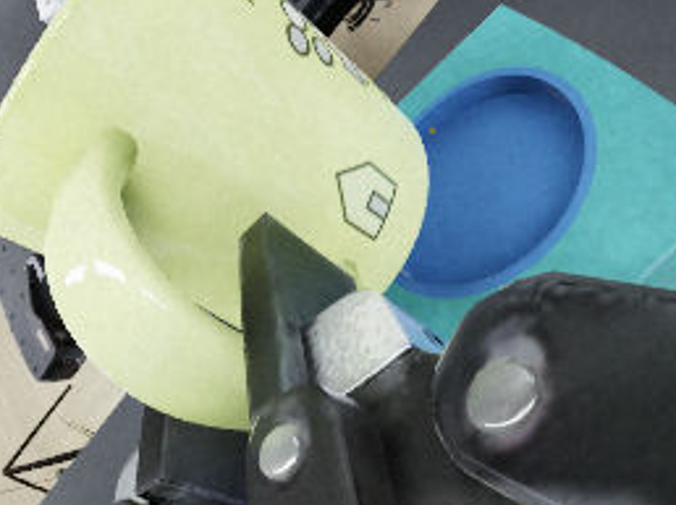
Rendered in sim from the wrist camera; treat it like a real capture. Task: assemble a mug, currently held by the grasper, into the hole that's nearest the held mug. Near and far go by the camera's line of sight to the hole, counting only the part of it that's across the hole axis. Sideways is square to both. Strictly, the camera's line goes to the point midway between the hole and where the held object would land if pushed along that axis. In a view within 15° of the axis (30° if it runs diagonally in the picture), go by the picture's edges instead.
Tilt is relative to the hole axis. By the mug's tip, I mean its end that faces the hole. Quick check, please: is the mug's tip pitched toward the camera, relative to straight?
No
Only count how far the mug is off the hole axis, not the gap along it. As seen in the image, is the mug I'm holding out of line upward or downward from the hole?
downward
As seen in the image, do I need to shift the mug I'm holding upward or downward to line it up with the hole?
upward
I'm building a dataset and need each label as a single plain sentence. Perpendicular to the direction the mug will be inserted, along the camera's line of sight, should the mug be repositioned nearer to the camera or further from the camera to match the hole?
It should be repositioned nearer to the camera.
